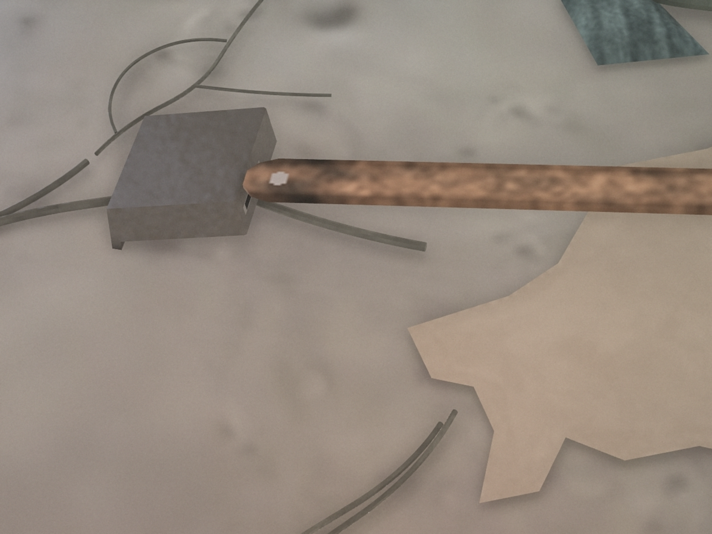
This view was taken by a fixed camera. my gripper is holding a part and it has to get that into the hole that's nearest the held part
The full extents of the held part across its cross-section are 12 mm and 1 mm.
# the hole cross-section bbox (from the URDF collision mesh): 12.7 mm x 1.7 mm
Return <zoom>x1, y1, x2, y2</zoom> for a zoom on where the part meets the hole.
<zoom>160, 80, 390, 310</zoom>
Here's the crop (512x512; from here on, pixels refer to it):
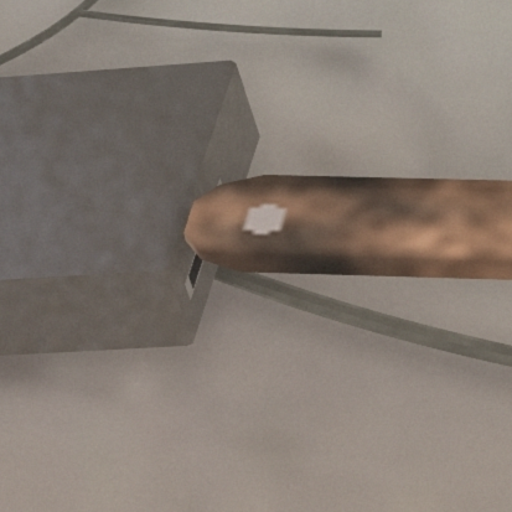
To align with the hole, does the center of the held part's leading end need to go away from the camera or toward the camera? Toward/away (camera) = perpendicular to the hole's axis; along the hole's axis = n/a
away
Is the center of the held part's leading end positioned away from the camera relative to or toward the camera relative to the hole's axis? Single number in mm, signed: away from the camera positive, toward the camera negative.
-9.8
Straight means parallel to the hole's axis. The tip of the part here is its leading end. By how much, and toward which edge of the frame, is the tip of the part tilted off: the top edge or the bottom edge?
5° toward the top edge
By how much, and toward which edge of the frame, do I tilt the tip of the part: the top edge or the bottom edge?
5° toward the bottom edge
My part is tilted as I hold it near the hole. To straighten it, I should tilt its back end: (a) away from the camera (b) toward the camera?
b
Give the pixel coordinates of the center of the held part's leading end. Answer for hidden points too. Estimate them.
(189, 221)
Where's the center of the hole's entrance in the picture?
(205, 238)
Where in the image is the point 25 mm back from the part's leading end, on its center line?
(454, 228)
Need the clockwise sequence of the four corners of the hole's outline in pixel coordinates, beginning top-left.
(217, 188), (222, 201), (193, 289), (188, 276)
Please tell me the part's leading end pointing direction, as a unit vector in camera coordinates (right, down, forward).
[-0.98, -0.04, 0.21]
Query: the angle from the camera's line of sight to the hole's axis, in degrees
70°
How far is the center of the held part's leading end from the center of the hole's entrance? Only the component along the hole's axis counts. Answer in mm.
2.0 mm
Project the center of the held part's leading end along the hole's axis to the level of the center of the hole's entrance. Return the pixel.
(168, 222)
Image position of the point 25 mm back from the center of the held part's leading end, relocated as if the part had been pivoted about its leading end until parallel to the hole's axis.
(449, 204)
